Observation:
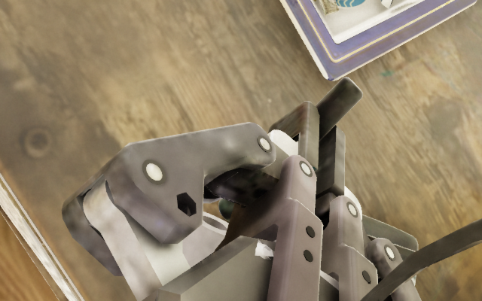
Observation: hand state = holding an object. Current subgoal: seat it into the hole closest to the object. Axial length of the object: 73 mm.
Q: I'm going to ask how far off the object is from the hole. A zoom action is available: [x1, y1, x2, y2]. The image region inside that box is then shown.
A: [160, 160, 260, 260]
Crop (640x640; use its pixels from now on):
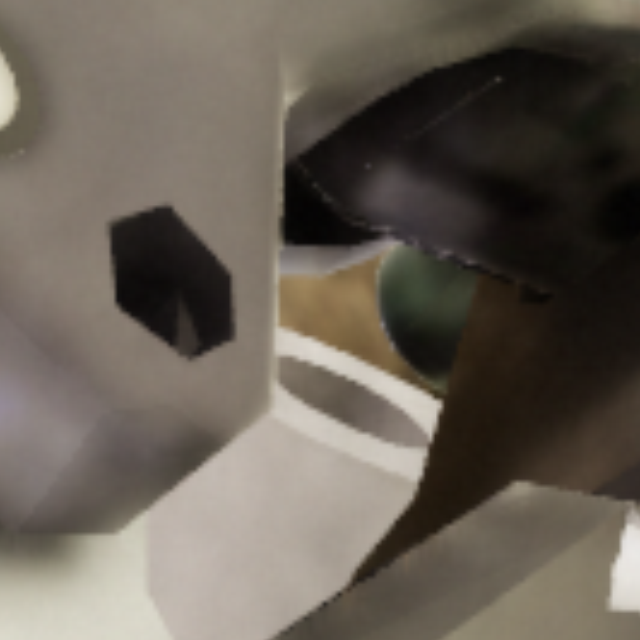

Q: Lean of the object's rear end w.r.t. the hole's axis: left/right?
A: Right

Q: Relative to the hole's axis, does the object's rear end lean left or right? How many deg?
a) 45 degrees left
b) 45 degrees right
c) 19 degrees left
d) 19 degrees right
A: d

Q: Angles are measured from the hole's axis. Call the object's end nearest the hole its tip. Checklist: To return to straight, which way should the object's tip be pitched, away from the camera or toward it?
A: The tip should be pitched 12° toward the camera.

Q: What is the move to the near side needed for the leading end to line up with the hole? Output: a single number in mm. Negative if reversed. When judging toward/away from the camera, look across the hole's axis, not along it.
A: -2

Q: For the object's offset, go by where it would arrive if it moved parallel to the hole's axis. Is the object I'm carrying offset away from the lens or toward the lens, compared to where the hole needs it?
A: It's offset toward the lens.

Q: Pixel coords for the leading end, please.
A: [418, 339]

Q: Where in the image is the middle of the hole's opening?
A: [346, 400]

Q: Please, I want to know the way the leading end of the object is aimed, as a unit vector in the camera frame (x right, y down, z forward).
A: [-0.67, 0.69, 0.27]

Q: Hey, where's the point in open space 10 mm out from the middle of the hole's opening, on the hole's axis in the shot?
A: [412, 260]

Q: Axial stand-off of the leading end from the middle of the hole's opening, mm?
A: 6 mm

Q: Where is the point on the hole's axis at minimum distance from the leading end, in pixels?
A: [386, 316]

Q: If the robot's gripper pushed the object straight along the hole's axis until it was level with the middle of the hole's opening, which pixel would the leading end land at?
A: [378, 424]
